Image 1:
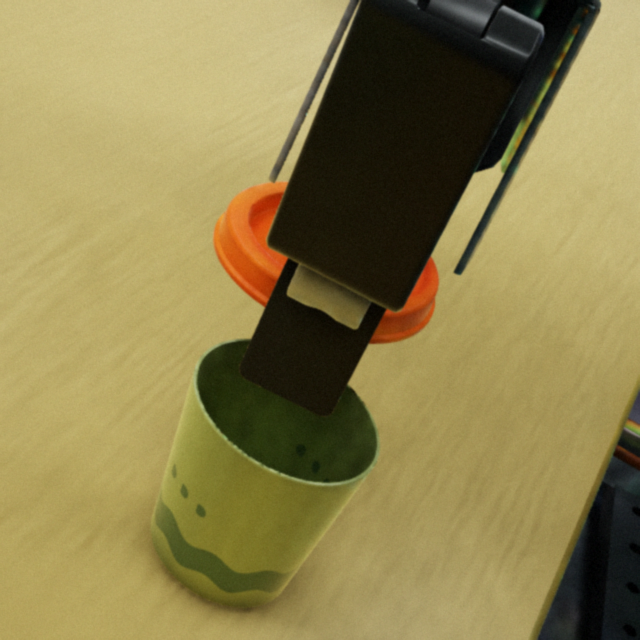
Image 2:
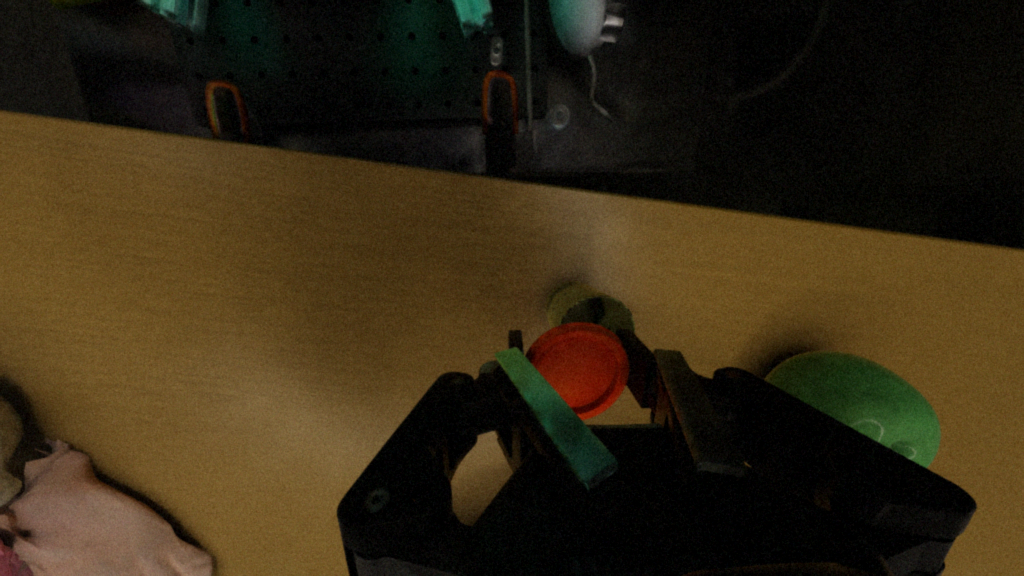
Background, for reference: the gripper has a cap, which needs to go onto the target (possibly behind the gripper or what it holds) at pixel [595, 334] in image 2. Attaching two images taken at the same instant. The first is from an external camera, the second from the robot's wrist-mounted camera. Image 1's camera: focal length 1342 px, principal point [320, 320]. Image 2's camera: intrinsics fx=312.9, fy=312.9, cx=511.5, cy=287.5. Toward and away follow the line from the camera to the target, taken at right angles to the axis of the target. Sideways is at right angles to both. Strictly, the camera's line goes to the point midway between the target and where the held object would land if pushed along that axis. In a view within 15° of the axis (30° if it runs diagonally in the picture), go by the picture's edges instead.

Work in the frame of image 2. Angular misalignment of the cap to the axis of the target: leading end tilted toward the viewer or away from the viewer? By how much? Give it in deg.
toward, 4°
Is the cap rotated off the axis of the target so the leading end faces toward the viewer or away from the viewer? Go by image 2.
toward
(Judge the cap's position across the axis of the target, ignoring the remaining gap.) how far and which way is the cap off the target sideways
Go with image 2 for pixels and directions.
19.2 mm left
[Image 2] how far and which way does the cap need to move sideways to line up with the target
19.2 mm right
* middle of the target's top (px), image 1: [288, 408]
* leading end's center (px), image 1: [323, 271]
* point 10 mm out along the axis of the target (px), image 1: [306, 375]
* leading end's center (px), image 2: [574, 369]
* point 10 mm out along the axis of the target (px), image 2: [601, 341]
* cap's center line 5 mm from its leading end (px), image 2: [576, 375]
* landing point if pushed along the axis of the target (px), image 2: [564, 348]
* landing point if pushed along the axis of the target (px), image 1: [280, 352]
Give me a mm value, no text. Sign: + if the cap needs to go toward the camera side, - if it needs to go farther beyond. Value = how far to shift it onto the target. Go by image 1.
17.8
